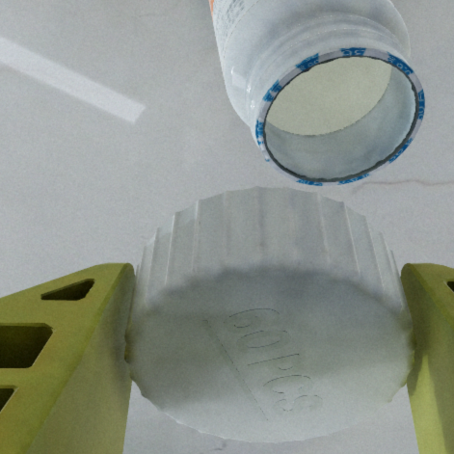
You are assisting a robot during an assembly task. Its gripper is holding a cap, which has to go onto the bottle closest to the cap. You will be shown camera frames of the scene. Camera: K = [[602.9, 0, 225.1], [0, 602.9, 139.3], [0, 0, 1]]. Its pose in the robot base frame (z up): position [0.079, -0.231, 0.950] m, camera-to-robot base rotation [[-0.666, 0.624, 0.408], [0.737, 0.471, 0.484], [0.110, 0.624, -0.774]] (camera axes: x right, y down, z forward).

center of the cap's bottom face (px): (265, 285)
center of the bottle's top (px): (341, 124)
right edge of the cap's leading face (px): (395, 259)
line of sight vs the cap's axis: 48°
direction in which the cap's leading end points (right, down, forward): [0.02, -0.56, 0.83]
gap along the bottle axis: 35.1 mm
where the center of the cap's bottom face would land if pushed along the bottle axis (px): (238, 148)
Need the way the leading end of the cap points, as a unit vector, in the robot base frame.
[-0.03, 0.15, -0.99]
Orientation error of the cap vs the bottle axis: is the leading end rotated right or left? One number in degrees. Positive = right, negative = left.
+6
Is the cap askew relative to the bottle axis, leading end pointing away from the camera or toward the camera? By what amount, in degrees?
away, 7°
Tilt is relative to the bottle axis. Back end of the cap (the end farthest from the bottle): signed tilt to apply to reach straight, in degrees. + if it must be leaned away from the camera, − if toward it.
7°
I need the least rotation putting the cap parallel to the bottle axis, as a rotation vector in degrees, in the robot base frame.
[-9, -2, 0]
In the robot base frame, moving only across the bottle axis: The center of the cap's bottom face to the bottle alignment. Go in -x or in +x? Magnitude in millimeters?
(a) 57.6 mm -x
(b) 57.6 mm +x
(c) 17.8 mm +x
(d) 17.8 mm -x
d
